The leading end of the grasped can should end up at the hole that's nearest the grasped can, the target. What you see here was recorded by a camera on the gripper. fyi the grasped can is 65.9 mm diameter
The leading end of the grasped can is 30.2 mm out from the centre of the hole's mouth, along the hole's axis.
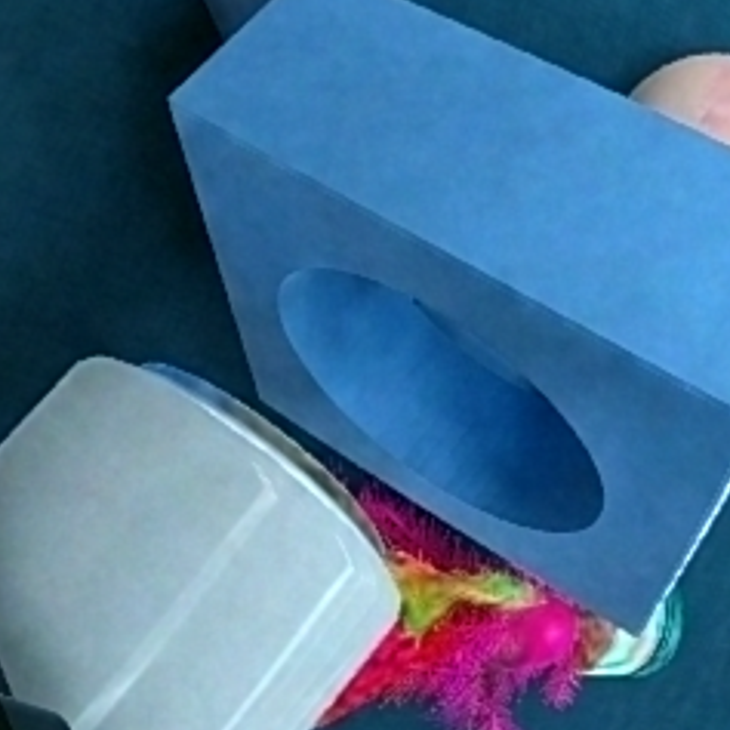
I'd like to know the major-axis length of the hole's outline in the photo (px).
394 px
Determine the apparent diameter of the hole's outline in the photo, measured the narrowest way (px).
145 px
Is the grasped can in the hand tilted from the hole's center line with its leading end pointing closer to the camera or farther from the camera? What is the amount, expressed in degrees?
0°
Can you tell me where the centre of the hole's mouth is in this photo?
(433, 409)
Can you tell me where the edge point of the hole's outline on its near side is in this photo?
(492, 349)
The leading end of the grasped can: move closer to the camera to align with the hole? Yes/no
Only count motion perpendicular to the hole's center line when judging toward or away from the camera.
No
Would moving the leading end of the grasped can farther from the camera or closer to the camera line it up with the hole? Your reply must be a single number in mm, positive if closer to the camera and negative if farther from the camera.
-11.2
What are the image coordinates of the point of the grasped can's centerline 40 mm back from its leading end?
(99, 650)
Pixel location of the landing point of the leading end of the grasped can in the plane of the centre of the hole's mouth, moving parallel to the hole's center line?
(372, 332)
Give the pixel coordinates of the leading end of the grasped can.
(260, 463)
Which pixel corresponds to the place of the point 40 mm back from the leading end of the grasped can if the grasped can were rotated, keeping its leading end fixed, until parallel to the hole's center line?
(94, 645)
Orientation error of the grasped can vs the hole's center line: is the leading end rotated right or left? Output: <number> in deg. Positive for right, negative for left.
-2
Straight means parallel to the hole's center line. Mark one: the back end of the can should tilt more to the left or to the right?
left
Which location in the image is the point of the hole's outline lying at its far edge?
(389, 453)
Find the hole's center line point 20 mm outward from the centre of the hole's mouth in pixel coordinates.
(365, 494)
